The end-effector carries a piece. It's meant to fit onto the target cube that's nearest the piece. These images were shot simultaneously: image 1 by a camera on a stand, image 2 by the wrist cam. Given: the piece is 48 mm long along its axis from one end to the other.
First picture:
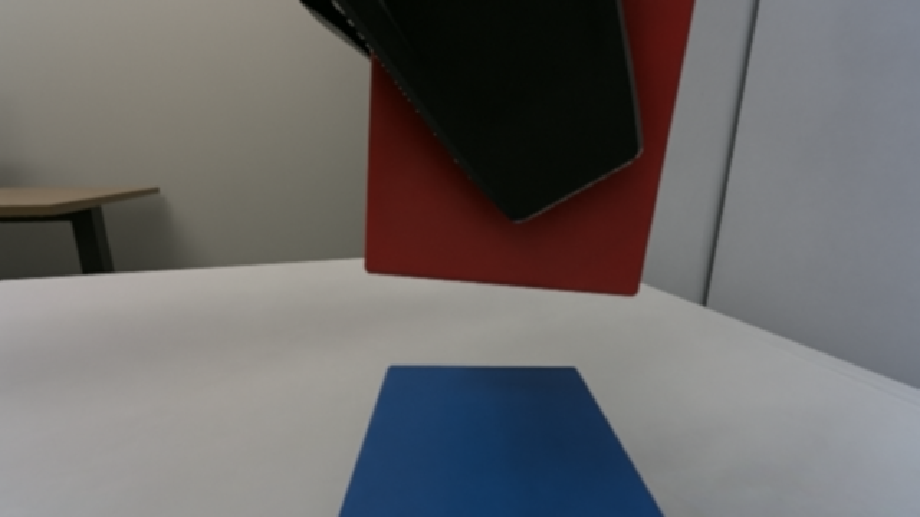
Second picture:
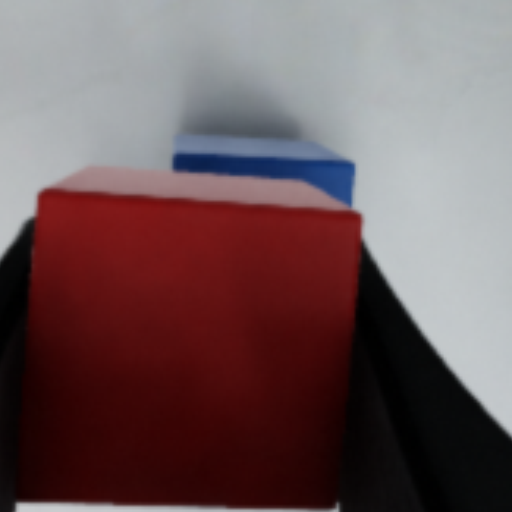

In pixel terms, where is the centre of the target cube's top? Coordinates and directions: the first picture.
(491, 425)
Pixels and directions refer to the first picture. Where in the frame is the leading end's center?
(491, 256)
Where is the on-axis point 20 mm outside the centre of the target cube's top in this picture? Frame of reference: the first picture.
(494, 330)
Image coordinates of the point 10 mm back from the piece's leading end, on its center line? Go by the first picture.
(496, 212)
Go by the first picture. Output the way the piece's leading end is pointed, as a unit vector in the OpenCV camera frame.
[-0.09, 0.97, 0.22]
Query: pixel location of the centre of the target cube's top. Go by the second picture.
(260, 247)
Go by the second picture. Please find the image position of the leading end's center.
(190, 277)
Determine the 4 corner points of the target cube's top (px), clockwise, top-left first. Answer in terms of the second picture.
(172, 152), (357, 162), (342, 337), (162, 333)
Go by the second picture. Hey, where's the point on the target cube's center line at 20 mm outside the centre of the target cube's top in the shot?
(270, 270)
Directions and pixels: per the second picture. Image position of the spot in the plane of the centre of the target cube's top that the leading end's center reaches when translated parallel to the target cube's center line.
(187, 242)
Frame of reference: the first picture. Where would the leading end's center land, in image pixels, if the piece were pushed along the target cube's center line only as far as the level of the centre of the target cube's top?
(487, 373)
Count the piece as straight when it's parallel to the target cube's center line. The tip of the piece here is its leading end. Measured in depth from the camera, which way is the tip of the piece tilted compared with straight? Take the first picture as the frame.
Toward the camera
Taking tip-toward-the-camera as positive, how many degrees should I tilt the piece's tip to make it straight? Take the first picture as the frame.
-2 degrees
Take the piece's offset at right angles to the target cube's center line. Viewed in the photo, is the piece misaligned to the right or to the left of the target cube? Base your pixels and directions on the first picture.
Left
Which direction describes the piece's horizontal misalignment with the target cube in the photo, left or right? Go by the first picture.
Left
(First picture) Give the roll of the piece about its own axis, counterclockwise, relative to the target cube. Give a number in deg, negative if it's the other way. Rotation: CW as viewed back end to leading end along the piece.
-1
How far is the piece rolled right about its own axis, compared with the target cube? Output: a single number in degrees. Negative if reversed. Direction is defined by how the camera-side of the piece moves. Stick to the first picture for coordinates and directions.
-1
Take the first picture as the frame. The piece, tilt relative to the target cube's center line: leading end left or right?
left
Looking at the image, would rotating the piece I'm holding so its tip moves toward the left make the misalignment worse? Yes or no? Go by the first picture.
Yes
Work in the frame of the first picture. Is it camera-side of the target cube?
No.
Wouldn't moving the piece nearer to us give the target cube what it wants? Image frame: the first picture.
Yes
